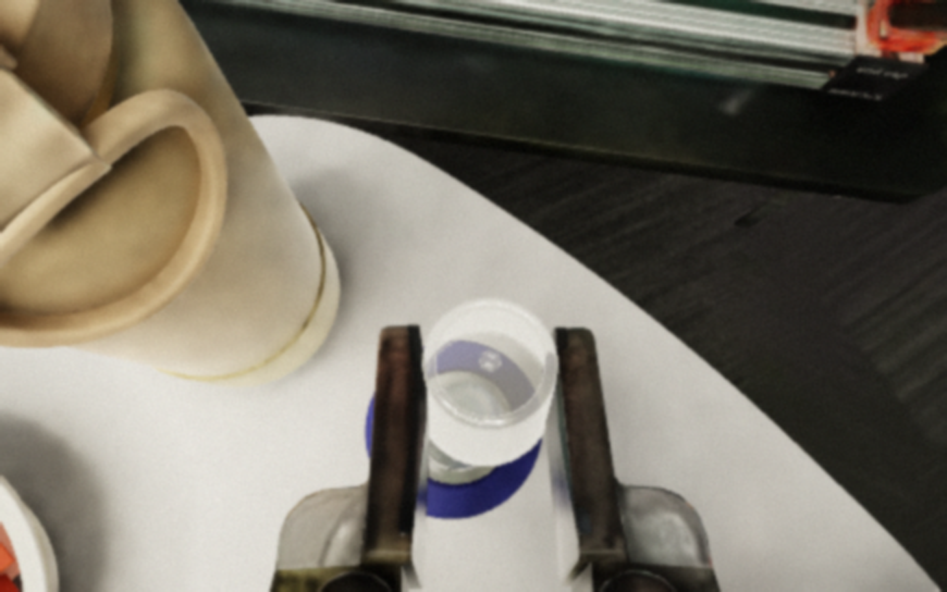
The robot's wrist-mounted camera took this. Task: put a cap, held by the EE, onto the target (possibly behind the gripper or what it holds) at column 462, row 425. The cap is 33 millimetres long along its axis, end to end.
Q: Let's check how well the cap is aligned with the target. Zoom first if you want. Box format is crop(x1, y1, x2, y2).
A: crop(400, 290, 610, 500)
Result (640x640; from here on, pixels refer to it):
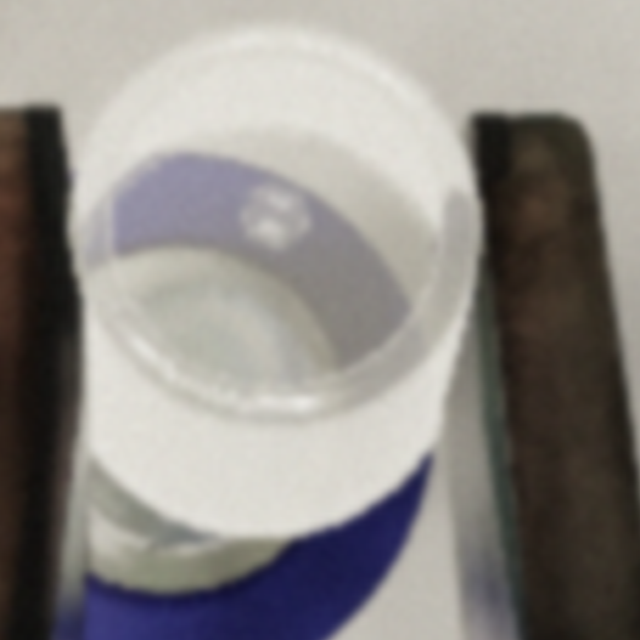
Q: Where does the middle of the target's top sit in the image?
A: [191, 414]
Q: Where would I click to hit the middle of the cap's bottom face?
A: [258, 324]
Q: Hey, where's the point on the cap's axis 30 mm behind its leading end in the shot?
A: [273, 226]
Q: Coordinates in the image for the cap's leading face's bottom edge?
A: [260, 539]
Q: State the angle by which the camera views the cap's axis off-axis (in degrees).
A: 10°
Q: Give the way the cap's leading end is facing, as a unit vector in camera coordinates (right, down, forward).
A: [-0.01, 0.32, 0.95]
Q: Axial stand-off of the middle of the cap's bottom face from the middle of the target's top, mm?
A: Unclear when looking along the axis: roughly 0 to 7 mm. A side view would help.
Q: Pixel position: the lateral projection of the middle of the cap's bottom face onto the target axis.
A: [193, 414]
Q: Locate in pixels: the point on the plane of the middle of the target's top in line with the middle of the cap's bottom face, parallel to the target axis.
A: [254, 326]
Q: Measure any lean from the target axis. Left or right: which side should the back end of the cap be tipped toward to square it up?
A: Right
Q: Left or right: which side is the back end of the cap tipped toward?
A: Left
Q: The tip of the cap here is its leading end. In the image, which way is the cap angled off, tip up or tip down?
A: Tip down
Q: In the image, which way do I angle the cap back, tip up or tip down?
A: Tip up
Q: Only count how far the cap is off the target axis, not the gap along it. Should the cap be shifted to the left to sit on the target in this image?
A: Yes
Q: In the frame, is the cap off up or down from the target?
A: up
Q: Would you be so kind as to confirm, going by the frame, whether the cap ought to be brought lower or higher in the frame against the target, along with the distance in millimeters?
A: Lower, 5.8 mm
